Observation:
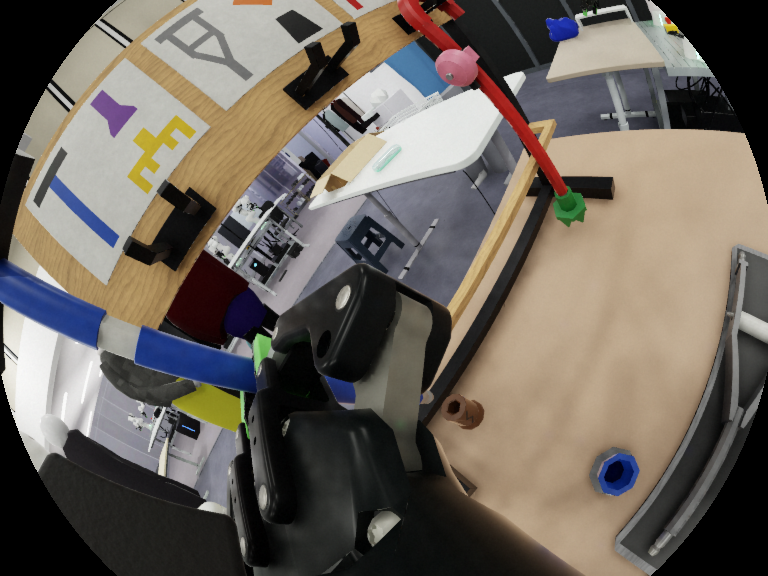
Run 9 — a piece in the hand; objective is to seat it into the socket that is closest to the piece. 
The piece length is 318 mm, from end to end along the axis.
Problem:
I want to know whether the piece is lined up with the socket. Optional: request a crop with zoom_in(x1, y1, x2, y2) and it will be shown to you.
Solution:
zoom_in(380, 360, 480, 460)
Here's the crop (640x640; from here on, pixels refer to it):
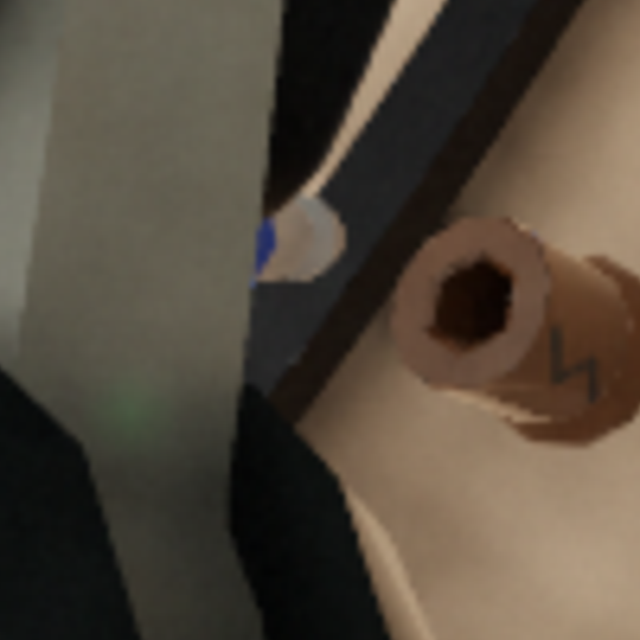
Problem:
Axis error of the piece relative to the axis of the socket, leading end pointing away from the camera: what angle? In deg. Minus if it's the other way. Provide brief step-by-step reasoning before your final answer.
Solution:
Leading end at (320, 238)
10 mm back along its center line: (281, 236)
If it were straight, that would be at (280, 219)
The difference has a component of 7.4 px nearer to the camera
At about 5.73 px/mm, that's 7.4 / 5.73 = 1.3 mm
Its rear end leans asin(1.3 / 10) = 7° that way, so its leading end points further from the camera
Answer: +7
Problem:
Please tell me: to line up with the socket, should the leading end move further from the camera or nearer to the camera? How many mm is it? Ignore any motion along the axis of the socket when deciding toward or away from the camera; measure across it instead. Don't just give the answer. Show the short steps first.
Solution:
Leading end at (320, 238), socket at (466, 300)
Gap along the axis ≈ 36.0 mm
Pushed straight in, it lands at (443, 295)
Its miss has a component of 22.2 px further from the camera
Scale that way ≈ 5.36 px/mm
Offset = 22.2 / 5.36 = 4.1 mm
Answer: 4.1 mm nearer
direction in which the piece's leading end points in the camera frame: [0.65, 0.34, 0.68]
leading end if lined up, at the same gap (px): (343, 243)
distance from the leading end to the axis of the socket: 4.2 mm
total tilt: 14°
